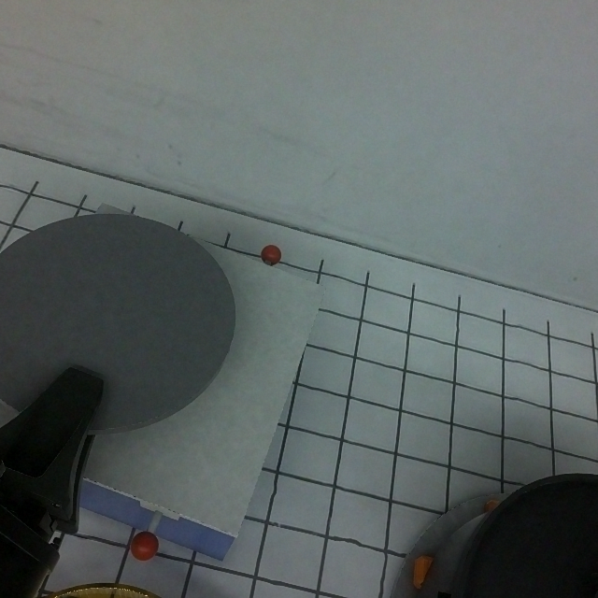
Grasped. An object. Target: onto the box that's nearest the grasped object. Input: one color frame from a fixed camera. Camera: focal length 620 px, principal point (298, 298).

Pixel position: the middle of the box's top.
(161, 348)
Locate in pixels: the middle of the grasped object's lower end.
(107, 315)
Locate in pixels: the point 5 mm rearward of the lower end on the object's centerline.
(107, 311)
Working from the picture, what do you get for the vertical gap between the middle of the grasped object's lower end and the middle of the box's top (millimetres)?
38
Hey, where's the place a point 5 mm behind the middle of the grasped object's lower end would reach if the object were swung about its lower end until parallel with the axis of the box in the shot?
(107, 311)
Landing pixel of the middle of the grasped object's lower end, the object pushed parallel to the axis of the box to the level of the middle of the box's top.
(112, 344)
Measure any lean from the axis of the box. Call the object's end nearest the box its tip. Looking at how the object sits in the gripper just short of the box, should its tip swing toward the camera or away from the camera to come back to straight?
Its tip should swing 4° away from the camera.
